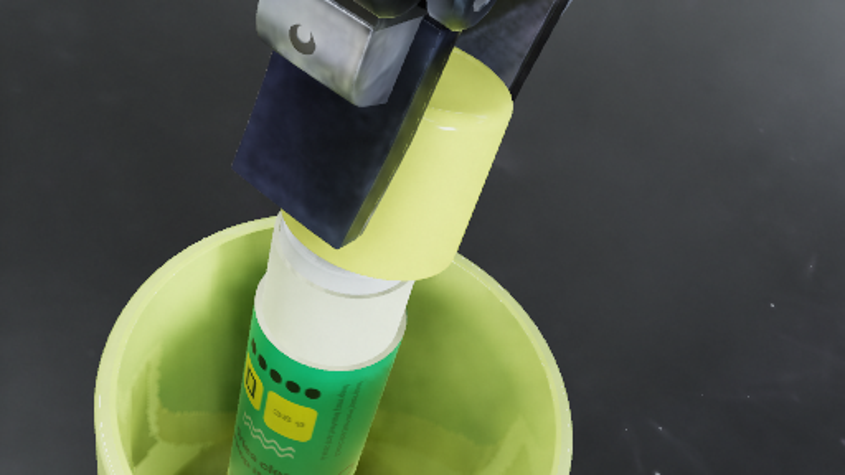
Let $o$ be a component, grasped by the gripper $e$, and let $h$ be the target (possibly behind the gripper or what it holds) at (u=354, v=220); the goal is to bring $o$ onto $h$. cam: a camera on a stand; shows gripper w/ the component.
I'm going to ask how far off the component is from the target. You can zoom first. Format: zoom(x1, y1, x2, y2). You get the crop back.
zoom(230, 80, 500, 350)
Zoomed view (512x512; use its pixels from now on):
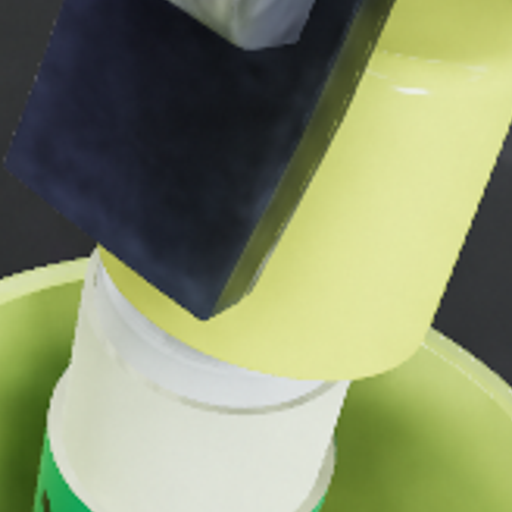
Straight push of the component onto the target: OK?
No. Swing the component's top 3° to the left and 14° toward the viewer, pivoting on its bottom. Shift the component 3 mm to the left and 5 mm away from the viewer. Then slide it straight on.
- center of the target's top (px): (235, 265)
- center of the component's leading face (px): (265, 272)
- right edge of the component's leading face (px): (428, 324)
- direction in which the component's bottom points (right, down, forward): [-0.31, 0.79, 0.52]
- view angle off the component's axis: 58°
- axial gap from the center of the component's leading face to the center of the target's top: 5 mm
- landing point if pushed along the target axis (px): (255, 309)
